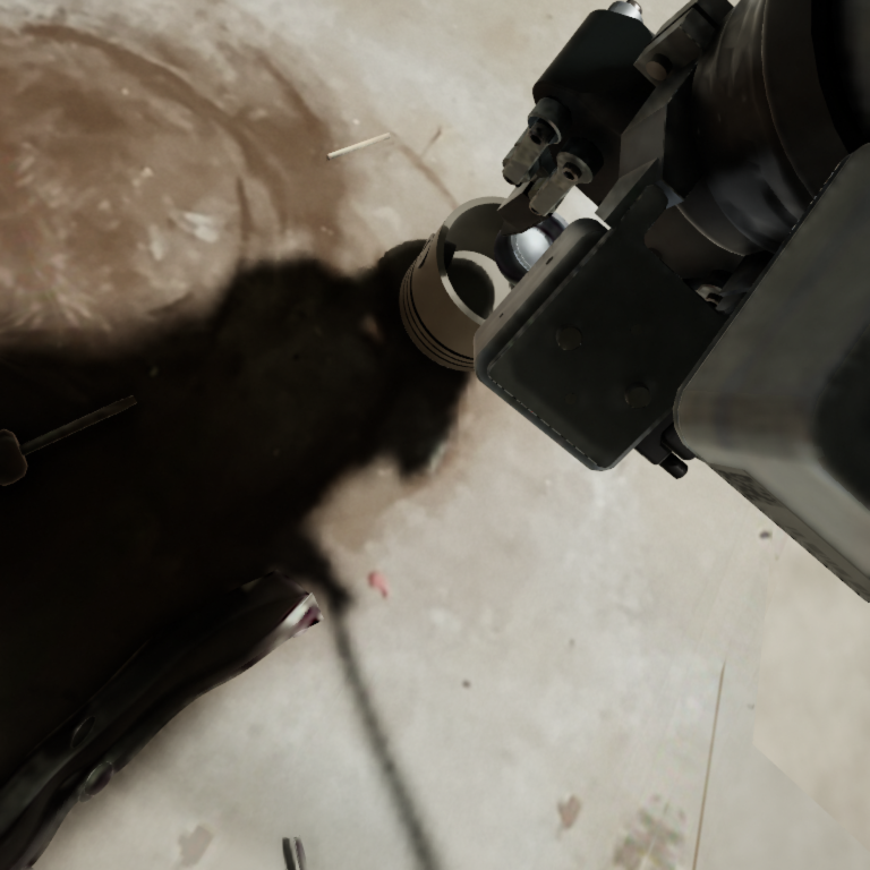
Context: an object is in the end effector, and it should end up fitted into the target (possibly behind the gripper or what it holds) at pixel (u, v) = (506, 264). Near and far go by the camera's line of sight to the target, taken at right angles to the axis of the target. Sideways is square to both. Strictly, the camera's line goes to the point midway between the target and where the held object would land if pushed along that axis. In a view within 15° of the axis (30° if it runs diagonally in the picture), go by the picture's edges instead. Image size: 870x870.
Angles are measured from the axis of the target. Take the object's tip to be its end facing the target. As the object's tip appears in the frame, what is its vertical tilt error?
Tip tilted up
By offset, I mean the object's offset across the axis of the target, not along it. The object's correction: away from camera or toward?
Toward the camera.
